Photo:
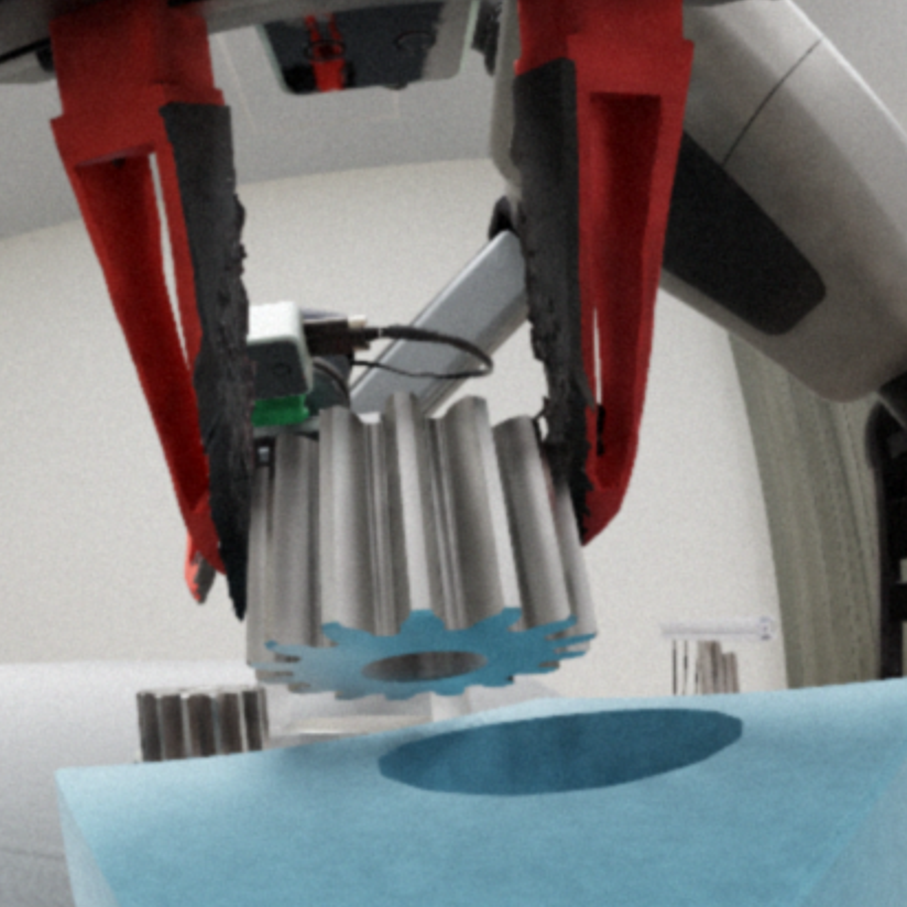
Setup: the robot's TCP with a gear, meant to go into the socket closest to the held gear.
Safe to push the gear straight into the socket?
Not yet. Swing the gear's upper end 17° nearer to the camera, pivoting on its lower end. Move the gear 16 mm to the right. Then slide it straight in.

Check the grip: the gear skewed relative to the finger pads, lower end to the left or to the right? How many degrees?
0°

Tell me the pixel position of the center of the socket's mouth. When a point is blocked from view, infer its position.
[560, 743]

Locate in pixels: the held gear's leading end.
[423, 668]

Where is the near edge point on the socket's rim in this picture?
[588, 789]

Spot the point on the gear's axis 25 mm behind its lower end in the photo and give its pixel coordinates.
[408, 488]

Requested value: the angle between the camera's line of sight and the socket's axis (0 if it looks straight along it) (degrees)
78°

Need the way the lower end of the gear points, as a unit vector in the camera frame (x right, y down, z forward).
[0.08, 0.85, -0.52]

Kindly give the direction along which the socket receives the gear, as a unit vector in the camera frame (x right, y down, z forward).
[0.09, 0.97, -0.24]

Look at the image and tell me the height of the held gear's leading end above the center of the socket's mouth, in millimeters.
11 mm

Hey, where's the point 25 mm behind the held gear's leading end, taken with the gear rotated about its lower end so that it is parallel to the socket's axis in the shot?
[406, 468]

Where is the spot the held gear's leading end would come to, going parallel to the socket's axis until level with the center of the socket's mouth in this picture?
[431, 756]
